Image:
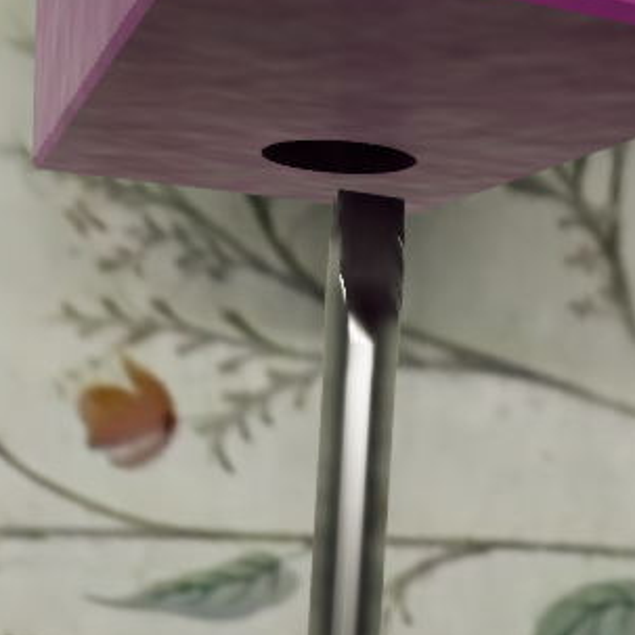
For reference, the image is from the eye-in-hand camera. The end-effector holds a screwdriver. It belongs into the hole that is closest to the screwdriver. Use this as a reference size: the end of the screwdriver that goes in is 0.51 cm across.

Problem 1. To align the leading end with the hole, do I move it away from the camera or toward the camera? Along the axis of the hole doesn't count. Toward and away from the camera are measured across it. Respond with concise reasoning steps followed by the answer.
Leading end at [370, 194], hole at [339, 158]
Gap along the axis ≈ 2.7 mm
Pushed straight in, it lands at [371, 152]
Its miss has a component of 7.0 px toward the camera
Scale that way ≈ 3.26 px/mm
Offset = 7.0 / 3.26 = 2.1 mm
Answer: Away
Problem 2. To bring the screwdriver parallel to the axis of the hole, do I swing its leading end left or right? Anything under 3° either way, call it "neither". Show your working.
Leading end at [370, 194]
20 mm back along its center line: [352, 498]
If it were straight, that would be at [359, 498]
The difference has a component of 7.1 px left
At about 15.18 px/mm, that's 7.1 / 15.18 = 0.5 mm
Its back end leans asin(0.5 / 20) = 1° that way, so its leading end points right
Answer: neither
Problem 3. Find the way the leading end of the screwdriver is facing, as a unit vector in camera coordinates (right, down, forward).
[0.06, -1.00, -0.02]
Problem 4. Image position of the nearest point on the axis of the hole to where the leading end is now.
[337, 198]
